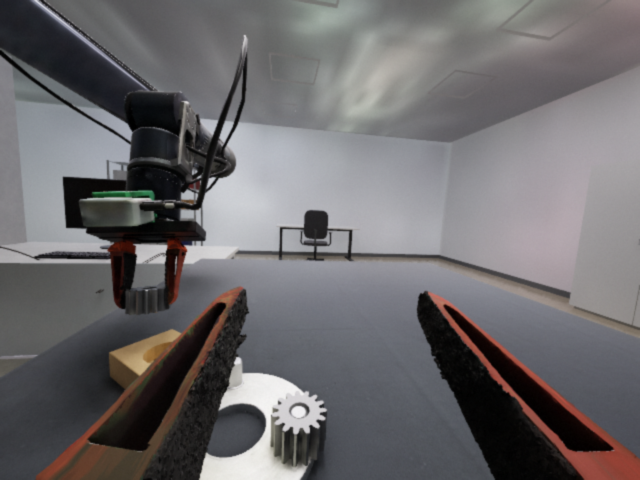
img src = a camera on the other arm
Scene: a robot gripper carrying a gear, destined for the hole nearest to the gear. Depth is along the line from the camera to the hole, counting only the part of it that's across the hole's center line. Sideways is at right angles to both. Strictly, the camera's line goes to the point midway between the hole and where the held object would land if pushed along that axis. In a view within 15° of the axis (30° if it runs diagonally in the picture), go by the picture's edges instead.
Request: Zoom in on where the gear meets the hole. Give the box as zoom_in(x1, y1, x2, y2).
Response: zoom_in(110, 270, 240, 400)
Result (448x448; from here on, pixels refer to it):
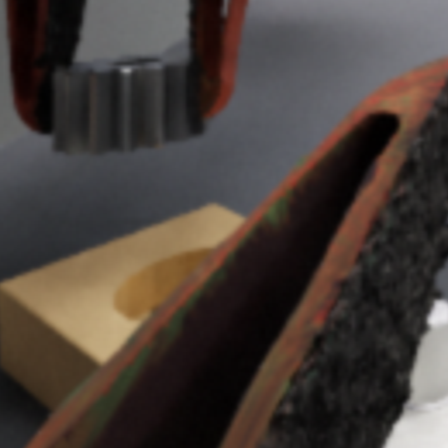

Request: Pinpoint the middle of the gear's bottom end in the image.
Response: [133, 138]

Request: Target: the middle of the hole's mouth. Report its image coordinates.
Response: [196, 281]

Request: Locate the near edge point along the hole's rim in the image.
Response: [199, 317]

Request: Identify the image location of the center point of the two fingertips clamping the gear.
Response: [132, 125]

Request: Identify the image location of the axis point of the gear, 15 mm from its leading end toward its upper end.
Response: [133, 93]

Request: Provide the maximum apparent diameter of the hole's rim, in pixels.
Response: 164

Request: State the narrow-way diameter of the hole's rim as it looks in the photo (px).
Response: 66

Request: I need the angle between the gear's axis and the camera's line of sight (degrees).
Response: 79.2

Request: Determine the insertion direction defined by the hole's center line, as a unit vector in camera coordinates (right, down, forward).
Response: [-0.05, 0.99, 0.11]

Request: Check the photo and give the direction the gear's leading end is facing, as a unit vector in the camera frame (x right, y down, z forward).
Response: [0.02, 1.00, -0.03]

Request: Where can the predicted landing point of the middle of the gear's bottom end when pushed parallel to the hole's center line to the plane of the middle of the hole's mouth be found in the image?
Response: [136, 247]

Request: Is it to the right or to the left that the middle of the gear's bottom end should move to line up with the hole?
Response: right

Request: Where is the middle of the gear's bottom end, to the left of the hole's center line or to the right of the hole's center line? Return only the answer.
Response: left

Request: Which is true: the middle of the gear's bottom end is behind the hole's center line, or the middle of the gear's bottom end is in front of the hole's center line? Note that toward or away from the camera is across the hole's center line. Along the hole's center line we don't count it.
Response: behind

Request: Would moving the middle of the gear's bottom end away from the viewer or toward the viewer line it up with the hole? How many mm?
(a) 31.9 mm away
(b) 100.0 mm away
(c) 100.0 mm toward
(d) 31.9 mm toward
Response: d

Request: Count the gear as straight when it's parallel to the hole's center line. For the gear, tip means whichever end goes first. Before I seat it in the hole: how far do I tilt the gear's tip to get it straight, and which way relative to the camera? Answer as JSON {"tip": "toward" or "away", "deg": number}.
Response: {"tip": "away", "deg": 9.1}

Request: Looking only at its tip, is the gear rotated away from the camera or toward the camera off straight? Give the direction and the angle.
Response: Toward the camera, 9.1°
